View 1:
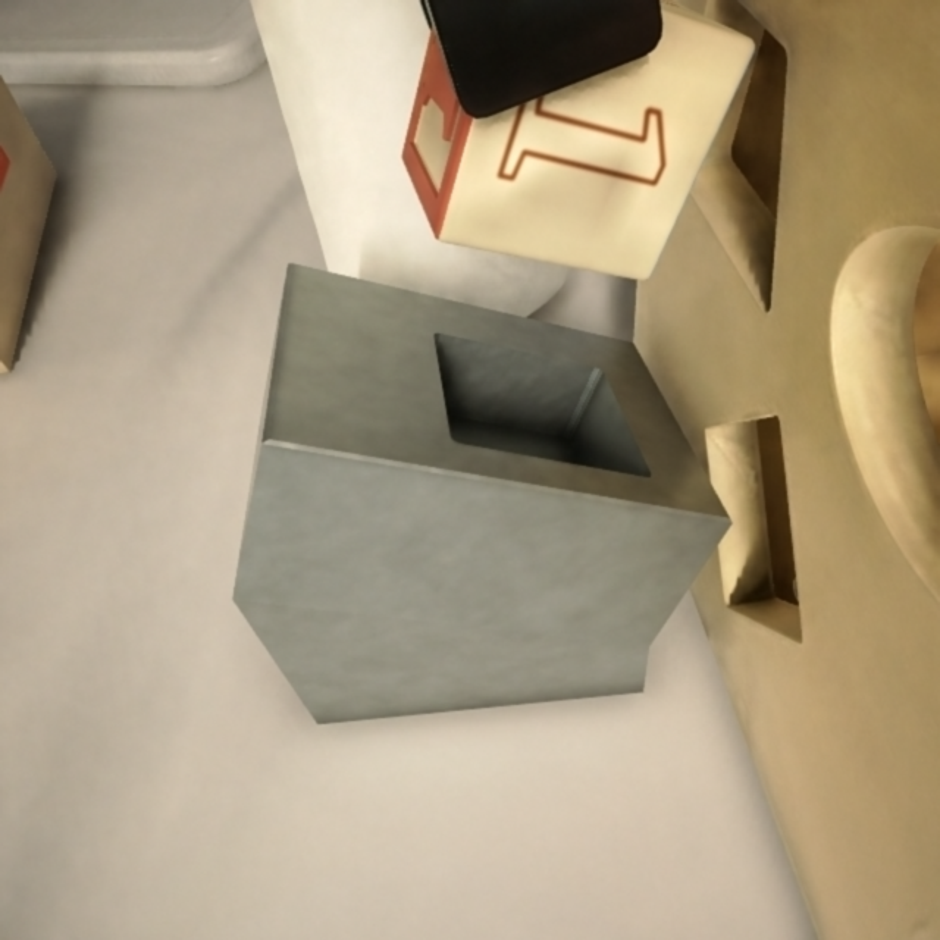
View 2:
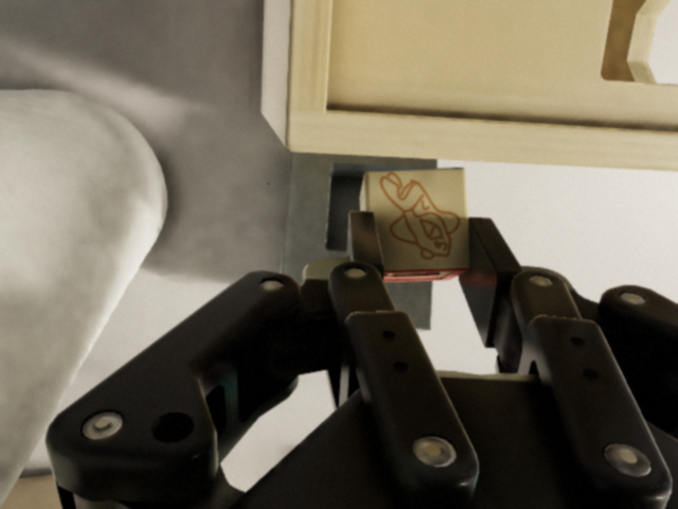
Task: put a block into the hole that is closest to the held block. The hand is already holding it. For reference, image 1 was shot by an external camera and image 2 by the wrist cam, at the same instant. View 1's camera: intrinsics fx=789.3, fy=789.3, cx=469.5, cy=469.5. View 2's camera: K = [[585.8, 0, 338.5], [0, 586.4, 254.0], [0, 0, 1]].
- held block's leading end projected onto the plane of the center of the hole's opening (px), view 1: (449,413)
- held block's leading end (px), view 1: (517,219)
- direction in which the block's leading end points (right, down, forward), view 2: [-0.01, 0.13, 0.99]
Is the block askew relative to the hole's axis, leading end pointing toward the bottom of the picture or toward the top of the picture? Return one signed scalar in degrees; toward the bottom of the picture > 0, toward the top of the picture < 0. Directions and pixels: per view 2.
-1
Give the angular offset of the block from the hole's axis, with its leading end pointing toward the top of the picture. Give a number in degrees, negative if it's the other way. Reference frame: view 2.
1
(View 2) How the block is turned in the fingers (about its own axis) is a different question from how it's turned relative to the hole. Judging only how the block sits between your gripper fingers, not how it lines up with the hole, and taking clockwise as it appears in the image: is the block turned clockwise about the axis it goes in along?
No
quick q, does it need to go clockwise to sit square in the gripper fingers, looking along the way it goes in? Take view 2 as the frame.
yes
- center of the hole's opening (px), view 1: (536,400)
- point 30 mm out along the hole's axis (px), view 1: (601,247)
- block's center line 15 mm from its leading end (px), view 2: (410,229)
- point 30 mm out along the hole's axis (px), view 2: (378,188)
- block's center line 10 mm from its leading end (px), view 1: (541,147)
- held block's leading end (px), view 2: (405,237)
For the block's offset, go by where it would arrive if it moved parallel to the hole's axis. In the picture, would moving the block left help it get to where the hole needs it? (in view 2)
Yes
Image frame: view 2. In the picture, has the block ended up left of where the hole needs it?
No
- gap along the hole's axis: 0.0341 m
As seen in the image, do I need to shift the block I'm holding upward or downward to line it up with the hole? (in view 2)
upward
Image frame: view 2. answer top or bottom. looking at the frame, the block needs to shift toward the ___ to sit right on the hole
top
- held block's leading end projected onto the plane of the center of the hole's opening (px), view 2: (394,253)
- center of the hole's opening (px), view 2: (372,208)
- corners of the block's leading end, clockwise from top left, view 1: (398,159), (581,200), (650,285), (433,244)
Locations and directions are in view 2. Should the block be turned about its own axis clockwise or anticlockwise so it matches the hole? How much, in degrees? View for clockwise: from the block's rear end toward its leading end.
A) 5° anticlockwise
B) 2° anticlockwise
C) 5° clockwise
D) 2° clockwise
C
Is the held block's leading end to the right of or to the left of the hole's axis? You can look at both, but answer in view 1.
left
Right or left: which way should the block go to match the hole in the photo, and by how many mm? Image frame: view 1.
Right, 13.2 mm
